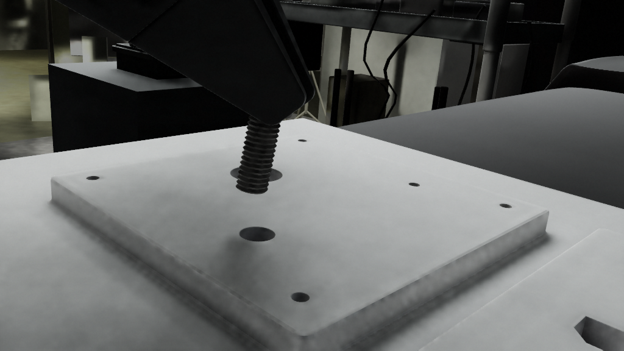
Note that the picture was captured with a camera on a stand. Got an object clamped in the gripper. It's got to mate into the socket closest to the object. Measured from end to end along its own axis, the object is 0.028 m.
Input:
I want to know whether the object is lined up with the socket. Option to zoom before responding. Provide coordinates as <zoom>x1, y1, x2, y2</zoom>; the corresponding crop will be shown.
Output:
<zoom>130, 120, 330, 320</zoom>
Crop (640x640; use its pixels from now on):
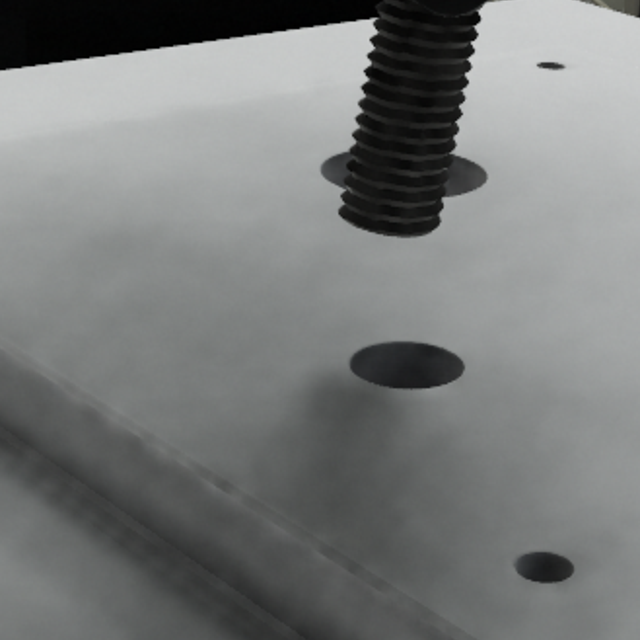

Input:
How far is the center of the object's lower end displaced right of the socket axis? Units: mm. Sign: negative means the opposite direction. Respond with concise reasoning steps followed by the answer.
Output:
Bottom at (388,221), socket at (407,363)
Gap along the axis ≈ 10.0 mm
Pushed straight in, it lands at (383,336)
Its miss has a component of 25.3 px left
Scale that way ≈ 12.51 px/mm
Offset = 25.3 / 12.51 = 2.0 mm
Answer: -2.0

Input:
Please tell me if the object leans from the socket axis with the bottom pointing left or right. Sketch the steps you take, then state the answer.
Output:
Bottom at (388,221)
10 mm back along its center line: (411,101)
If it were straight, that would be at (394,100)
The difference has a component of 17.4 px right
At about 12.82 px/mm, that's 17.4 / 12.82 = 1.4 mm
Its back end leans asin(1.4 / 10) = 8° that way, so its bottom points left
Answer: Left

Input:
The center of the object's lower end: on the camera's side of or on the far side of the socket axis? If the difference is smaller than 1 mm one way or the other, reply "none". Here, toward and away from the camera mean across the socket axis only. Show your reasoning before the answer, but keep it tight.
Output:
Bottom at (388,221), socket at (407,363)
Gap along the axis ≈ 10.0 mm
Pushed straight in, it lands at (383,336)
Its miss has a component of 26.3 px away from the camera
Scale that way ≈ 5.0 px/mm
Offset = 26.3 / 5.0 = 5.3 mm
Answer: Far side
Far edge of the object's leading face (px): (389,205)
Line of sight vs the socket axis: 66 degrees
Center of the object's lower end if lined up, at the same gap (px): (413,245)
